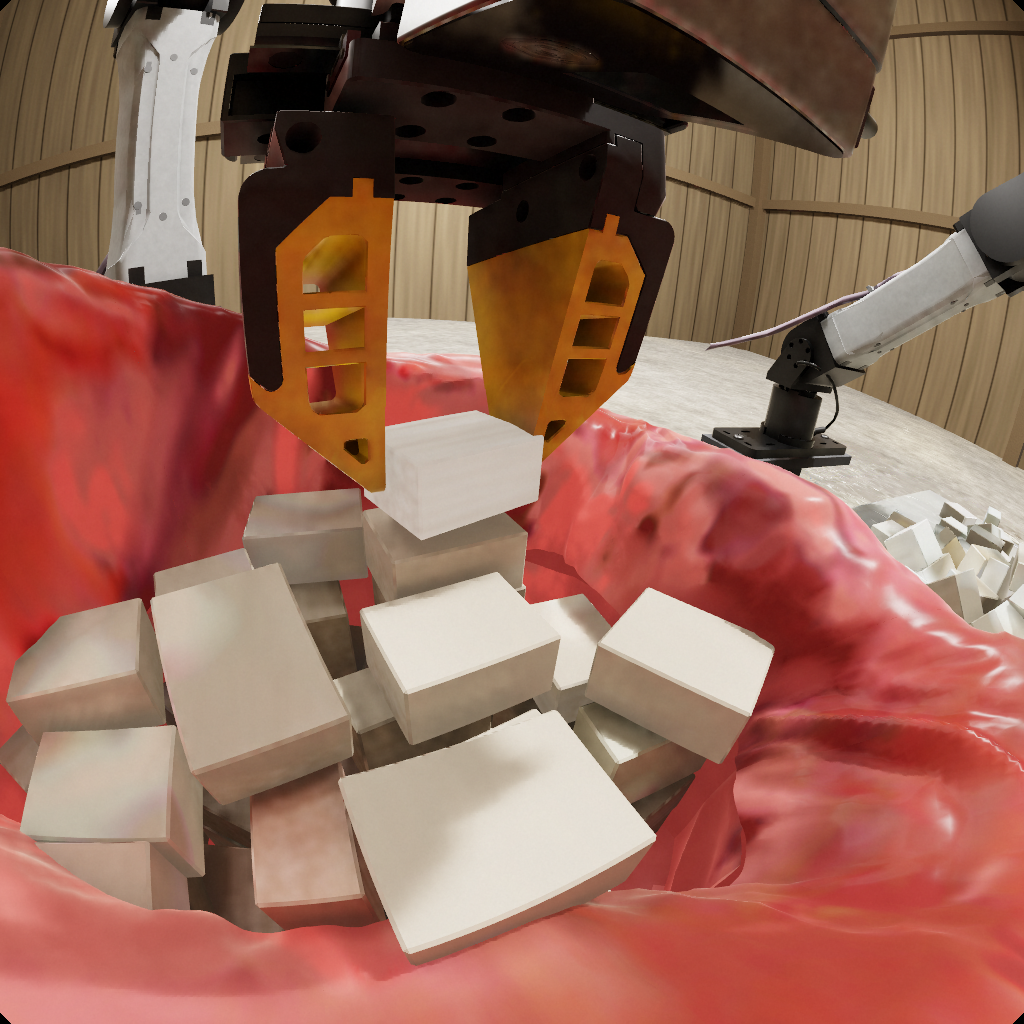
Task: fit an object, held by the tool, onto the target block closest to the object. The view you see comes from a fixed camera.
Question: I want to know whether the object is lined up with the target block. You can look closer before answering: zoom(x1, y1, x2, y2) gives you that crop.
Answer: zoom(290, 340, 590, 640)
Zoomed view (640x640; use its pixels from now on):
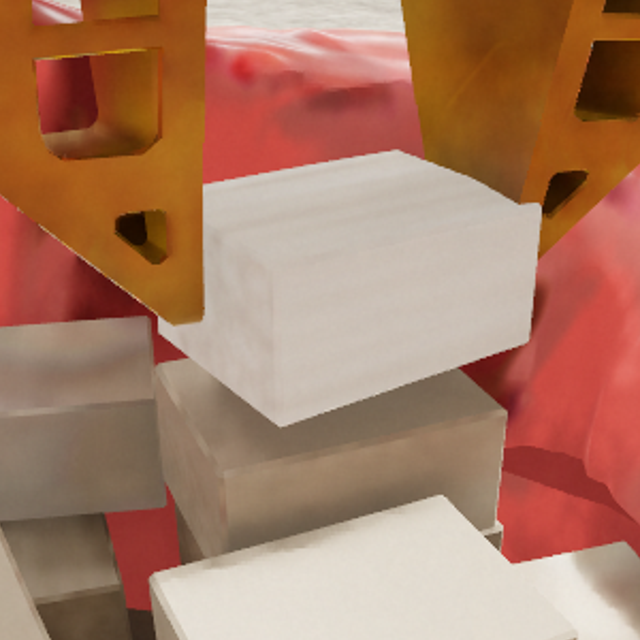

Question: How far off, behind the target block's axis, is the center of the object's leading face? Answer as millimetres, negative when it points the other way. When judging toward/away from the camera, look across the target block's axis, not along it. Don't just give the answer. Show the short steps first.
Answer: Leading end at (343, 339), target block at (325, 385)
Gap along the axis ≈ 5.9 mm
Pushed straight on, it lands at (342, 383)
Its miss has a component of 2.0 px away from the viewer
Scale that way ≈ 4.05 px/mm
Offset = 2.0 / 4.05 = 0.5 mm
So: 0.5

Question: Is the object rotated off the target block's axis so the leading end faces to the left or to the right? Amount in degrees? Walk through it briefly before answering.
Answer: Leading end at (343, 339)
10 mm back along its center line: (345, 260)
If it were straight, that would be at (345, 260)
The difference has a component of 0.6 px to the left
At about 8.81 px/mm, that's 0.6 / 8.81 = 0.1 mm
Its upper end leans asin(0.1 / 10) = 1° that way, so its leading end points to the right
So: right, 1°

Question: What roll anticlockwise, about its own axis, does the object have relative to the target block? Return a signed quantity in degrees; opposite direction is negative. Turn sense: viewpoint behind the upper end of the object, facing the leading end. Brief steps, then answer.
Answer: Across its leading end, its midline runs from (211, 379) to (457, 305)
Matched to the target block, that would run from (198, 365) to (474, 316)
So it's rolled about 12° anticlockwise
So: 12

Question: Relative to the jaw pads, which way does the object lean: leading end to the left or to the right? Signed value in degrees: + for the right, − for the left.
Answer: 0

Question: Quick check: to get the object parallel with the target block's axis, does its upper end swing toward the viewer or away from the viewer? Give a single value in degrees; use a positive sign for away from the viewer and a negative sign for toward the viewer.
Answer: -1

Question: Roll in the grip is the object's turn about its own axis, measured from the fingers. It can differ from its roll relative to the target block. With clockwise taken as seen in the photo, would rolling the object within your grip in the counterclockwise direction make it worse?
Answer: Yes

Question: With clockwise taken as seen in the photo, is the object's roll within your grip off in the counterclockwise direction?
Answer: Yes
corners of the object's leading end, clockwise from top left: (156, 335), (392, 272), (532, 344), (278, 431)
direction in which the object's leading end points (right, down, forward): [-0.07, 0.89, 0.45]
